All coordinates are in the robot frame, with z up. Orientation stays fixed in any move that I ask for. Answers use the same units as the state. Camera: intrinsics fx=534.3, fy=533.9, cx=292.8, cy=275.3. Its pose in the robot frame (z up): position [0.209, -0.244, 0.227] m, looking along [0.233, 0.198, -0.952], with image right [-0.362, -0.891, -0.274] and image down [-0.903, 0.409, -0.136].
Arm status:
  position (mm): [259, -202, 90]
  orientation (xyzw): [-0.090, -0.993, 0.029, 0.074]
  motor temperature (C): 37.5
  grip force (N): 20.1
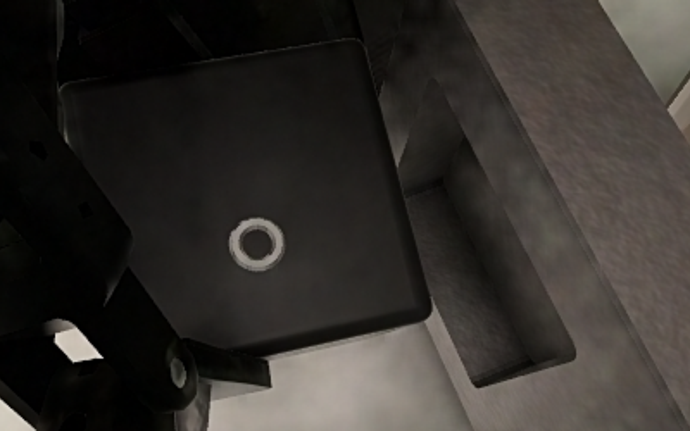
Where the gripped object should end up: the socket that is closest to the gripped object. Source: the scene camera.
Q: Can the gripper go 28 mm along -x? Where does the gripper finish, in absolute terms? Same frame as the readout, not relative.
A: [231, -202, 90]

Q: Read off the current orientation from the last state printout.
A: [-0.090, -0.993, 0.029, 0.074]
